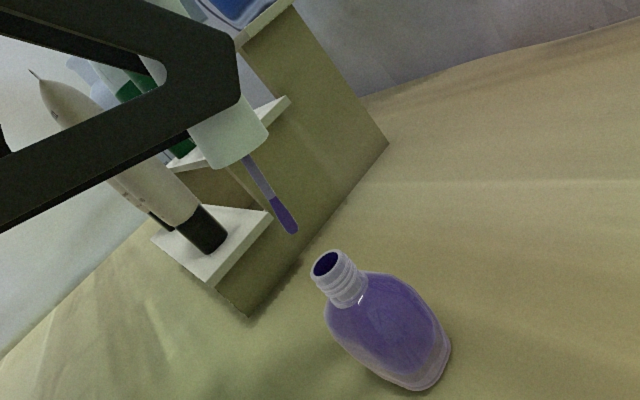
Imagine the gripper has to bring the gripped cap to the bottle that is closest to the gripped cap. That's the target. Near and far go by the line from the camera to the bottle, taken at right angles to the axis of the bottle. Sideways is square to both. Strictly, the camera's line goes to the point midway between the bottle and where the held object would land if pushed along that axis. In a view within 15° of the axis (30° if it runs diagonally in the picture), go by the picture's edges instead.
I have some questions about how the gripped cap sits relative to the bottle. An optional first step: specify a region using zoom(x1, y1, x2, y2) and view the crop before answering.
zoom(200, 150, 380, 330)
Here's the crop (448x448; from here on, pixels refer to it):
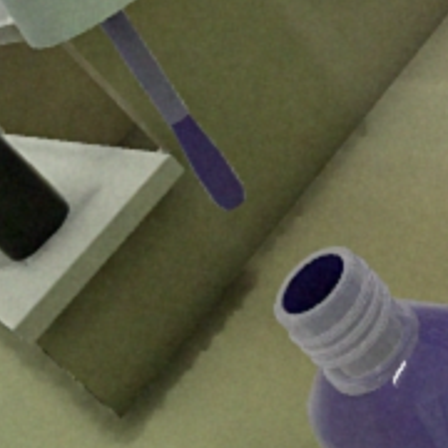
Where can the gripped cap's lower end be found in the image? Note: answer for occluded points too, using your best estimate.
[234, 203]
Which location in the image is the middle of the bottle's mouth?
[312, 282]
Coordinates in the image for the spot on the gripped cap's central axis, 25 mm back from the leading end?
[115, 23]
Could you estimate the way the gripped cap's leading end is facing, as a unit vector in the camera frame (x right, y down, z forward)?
[0.48, 0.79, 0.38]
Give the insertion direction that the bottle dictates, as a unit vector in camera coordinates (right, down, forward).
[0.60, 0.70, 0.39]
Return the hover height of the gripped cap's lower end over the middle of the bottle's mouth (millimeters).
13.8 mm
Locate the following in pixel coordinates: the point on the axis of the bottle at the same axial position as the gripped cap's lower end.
[240, 206]
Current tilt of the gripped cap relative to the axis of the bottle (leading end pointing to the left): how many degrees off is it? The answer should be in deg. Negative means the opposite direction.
9
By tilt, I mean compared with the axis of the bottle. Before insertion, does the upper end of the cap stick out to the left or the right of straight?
right
